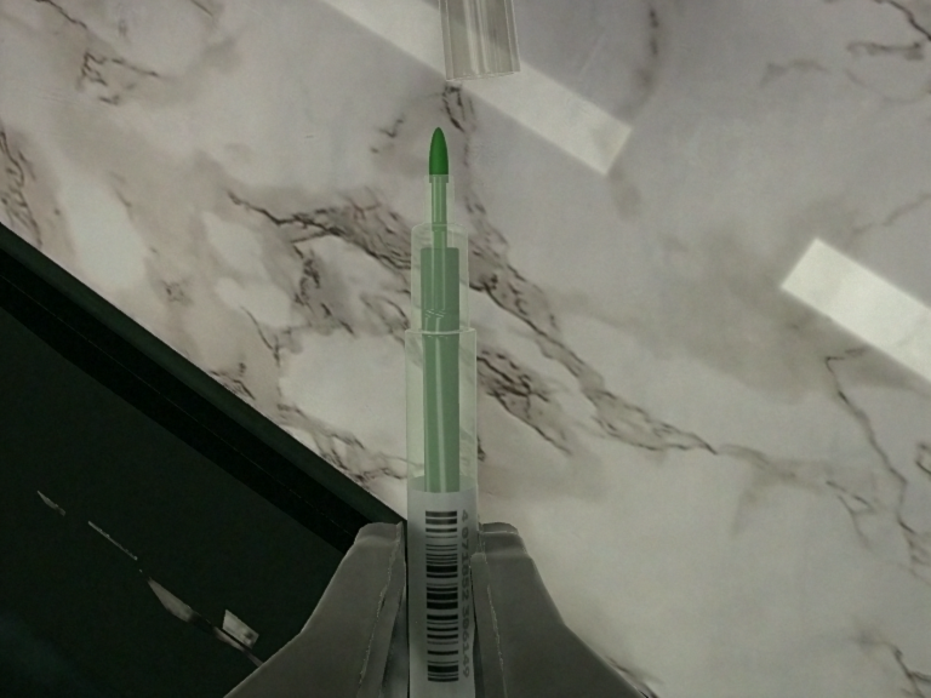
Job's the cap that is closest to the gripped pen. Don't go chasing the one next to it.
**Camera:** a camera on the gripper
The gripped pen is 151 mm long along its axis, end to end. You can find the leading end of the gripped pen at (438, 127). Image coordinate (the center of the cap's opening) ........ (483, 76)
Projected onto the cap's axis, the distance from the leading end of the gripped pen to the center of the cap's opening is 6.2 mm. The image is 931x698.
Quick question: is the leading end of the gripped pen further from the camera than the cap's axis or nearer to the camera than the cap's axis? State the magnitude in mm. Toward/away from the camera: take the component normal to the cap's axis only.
Can't tell exactly from this view: somewhere between 14.0 mm nearer and 1.0 mm nearer. I'd look again from closer, or from another side.
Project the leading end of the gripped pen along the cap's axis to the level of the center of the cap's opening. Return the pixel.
(432, 78)
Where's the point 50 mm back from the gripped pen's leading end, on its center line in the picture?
(442, 494)
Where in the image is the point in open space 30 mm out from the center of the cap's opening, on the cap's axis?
(506, 288)
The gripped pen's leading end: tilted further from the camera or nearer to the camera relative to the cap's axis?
further
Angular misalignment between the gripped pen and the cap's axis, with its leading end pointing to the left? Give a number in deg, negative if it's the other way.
-6
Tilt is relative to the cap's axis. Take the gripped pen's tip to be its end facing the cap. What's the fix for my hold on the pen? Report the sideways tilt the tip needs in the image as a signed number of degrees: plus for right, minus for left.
-6°
